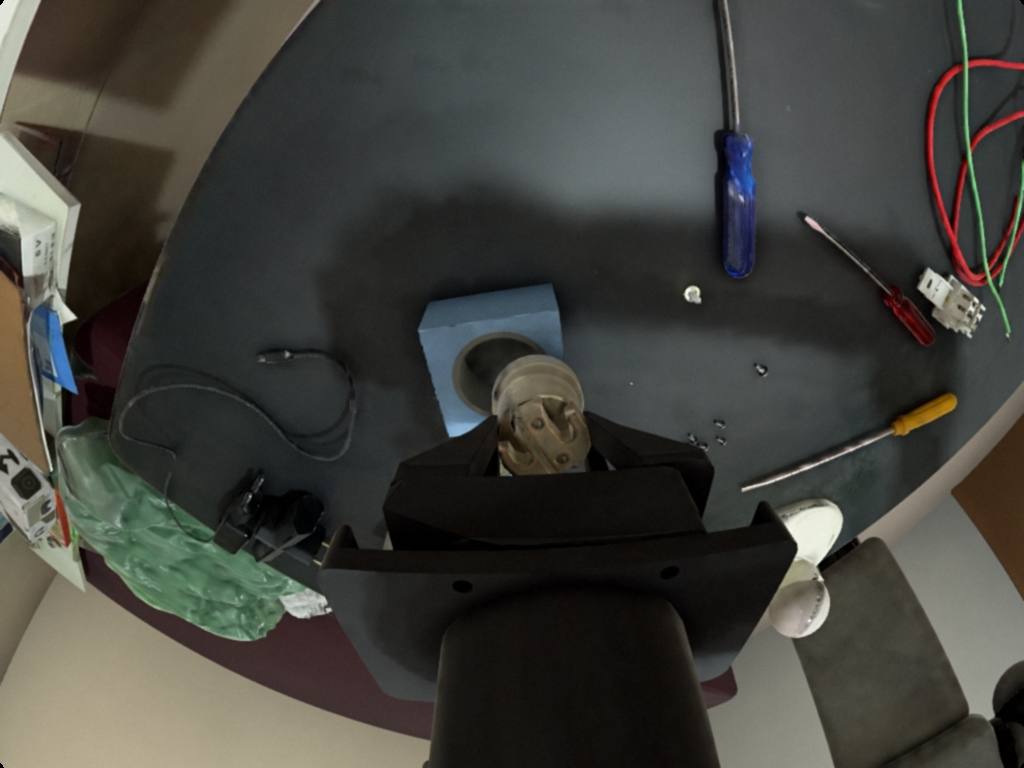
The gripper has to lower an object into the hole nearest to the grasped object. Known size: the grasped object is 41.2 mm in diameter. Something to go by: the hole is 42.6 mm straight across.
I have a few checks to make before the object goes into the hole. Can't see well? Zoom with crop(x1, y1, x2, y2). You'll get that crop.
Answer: crop(420, 270, 720, 570)
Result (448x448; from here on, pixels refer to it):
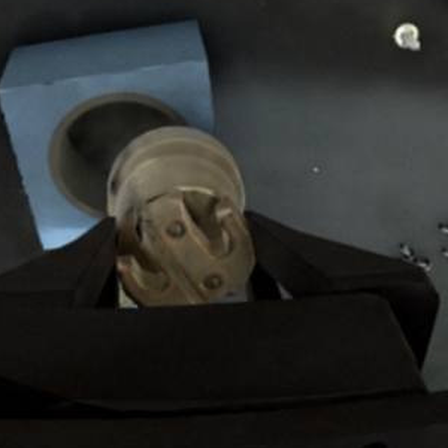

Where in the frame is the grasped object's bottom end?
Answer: (174, 188)

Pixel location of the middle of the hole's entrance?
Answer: (123, 161)

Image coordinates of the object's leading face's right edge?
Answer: (241, 185)

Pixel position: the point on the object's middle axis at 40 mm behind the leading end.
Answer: (183, 256)

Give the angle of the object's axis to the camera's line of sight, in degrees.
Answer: 25.6 deg

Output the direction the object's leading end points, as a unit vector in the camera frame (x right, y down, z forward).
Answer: [0.00, -0.40, 0.91]

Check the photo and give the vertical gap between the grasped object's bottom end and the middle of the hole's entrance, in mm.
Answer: 10.1 mm

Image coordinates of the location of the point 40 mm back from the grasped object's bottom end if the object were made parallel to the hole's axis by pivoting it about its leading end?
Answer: (183, 276)

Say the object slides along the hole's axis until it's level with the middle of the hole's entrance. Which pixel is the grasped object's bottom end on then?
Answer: (172, 170)

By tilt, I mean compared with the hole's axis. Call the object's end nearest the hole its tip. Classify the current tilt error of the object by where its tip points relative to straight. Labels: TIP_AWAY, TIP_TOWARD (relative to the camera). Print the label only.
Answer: TIP_AWAY

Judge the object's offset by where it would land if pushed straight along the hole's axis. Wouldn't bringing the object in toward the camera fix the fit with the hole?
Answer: Yes
